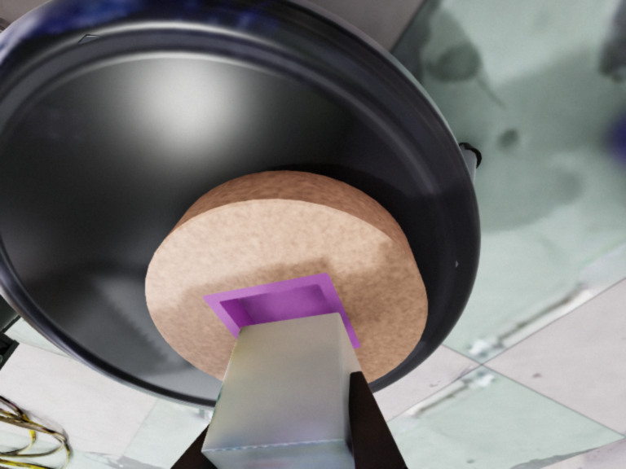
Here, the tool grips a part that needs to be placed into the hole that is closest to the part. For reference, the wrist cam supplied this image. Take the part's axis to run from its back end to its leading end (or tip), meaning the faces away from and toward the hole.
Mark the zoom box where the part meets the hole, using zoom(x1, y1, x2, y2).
zoom(160, 159, 470, 469)
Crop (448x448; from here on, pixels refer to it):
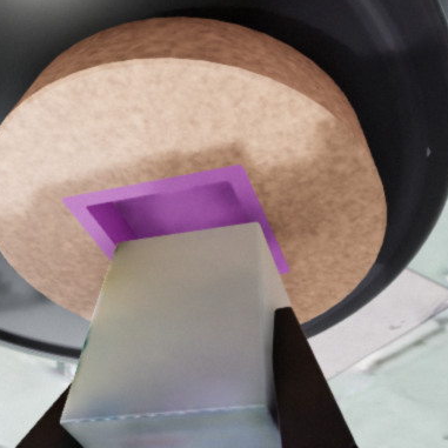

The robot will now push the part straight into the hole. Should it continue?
No. Swing the part's back end 4° away from the viewer, pivoting on its leading end. Move the part 8.3 mm to the left. Then guide it straight in.

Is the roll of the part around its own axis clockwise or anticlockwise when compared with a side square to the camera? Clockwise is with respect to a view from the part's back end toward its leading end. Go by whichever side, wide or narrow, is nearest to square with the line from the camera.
anticlockwise

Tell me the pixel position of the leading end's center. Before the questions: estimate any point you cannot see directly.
[207, 274]

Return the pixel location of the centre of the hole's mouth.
[181, 237]

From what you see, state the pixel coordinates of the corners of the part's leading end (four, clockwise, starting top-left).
[117, 241], [261, 215], [290, 304], [163, 322]

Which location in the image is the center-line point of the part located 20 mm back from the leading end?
[200, 345]

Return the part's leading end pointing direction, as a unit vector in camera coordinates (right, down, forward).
[0.05, -0.50, 0.87]

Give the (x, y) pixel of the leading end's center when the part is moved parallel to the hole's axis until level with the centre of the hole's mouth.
[210, 239]
